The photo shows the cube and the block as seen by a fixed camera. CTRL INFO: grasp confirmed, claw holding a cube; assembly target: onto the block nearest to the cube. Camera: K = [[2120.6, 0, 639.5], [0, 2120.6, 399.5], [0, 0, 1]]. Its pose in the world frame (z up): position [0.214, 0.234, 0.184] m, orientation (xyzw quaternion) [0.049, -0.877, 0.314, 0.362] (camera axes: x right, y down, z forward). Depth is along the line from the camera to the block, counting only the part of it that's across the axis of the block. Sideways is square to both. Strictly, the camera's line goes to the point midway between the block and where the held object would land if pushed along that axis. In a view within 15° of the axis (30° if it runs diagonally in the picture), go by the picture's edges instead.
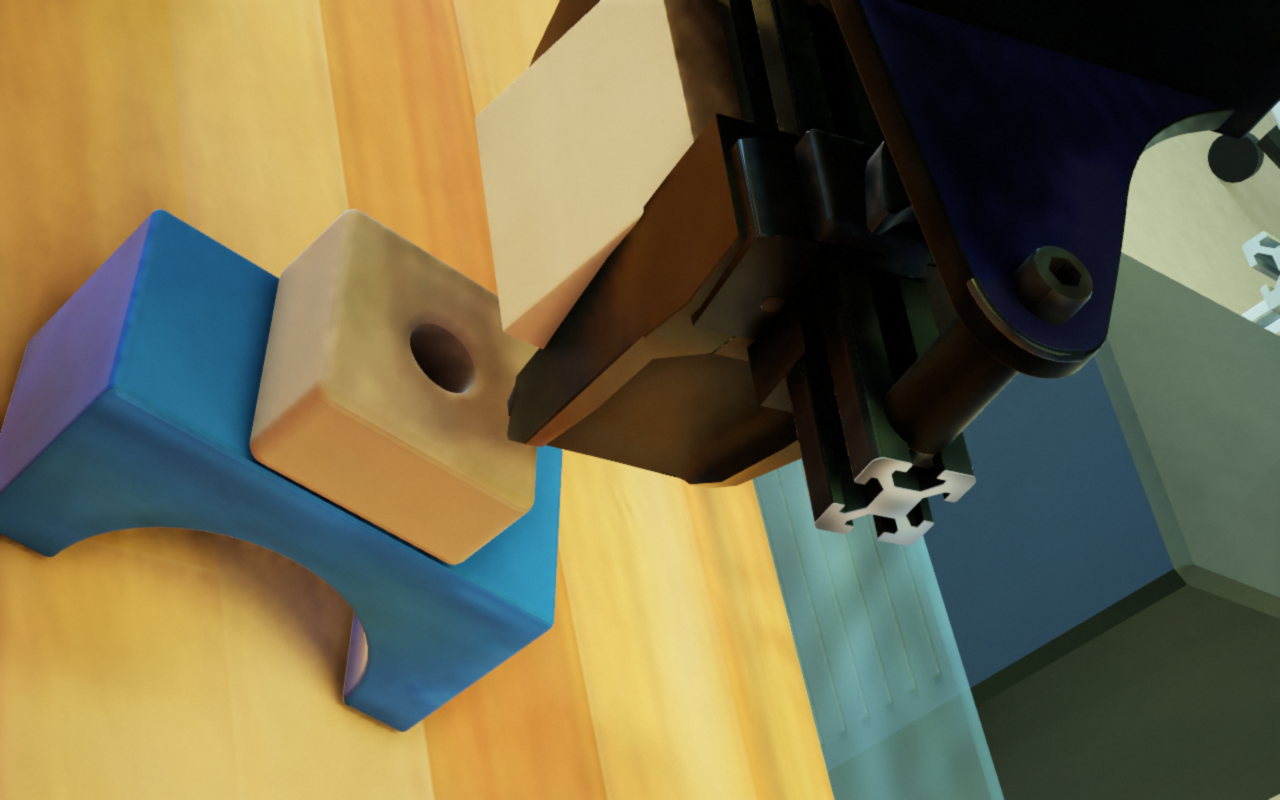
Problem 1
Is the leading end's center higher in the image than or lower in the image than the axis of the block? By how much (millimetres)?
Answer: 3.4 mm lower

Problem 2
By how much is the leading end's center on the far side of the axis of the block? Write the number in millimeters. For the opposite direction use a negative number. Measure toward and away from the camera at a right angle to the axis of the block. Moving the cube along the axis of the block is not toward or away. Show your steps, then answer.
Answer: Leading end at (590, 269), block at (442, 353)
Gap along the axis ≈ 20.3 mm
Pushed straight on, it lands at (473, 368)
Its miss has a component of 13.6 px farther from the camera
Scale that way ≈ 5.25 px/mm
Offset = 13.6 / 5.25 = 2.6 mm
Answer: +2.6

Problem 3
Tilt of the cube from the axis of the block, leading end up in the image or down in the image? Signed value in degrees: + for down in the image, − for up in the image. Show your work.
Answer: Leading end at (590, 269)
10 mm back along its center line: (653, 217)
If it were straight, that would be at (652, 217)
The difference has a component of 0.4 px down in the image
At about 9.57 px/mm, that's 0.4 / 9.57 = 0.0 mm
Its tail end leans asin(0.0 / 10) = 0° that way
Answer: 0

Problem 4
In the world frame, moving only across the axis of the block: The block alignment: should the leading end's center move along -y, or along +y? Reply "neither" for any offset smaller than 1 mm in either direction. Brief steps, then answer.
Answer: Move down in the image ≈ -3.4 mm, along [-0.75, 0.66, 0.00]
Move farther from the camera ≈ -2.6 mm, along [-0.66, -0.75, 0.00]
y: -3.4 × 0.66 + -2.6 × -0.75 = -0.3 mm
Answer: neither

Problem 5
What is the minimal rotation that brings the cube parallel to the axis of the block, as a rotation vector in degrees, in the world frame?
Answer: [0, 0, 0]

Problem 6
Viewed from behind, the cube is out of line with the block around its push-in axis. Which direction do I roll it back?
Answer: Clockwise

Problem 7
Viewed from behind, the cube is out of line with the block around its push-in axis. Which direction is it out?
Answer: Counterclockwise

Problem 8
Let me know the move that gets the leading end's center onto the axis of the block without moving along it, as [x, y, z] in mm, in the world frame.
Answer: [4.3, -0.3, 0.0]

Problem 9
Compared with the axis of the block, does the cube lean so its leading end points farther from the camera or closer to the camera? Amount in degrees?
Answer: 0°

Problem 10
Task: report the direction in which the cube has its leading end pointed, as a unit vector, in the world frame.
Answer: [0.00, 0.00, -1.00]
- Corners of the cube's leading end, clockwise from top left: (473, 117), (666, 215), (707, 421), (502, 332)
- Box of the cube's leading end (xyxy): [473, 117, 707, 421]
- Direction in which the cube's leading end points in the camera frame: [-0.67, 0.51, 0.54]
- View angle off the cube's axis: 58°
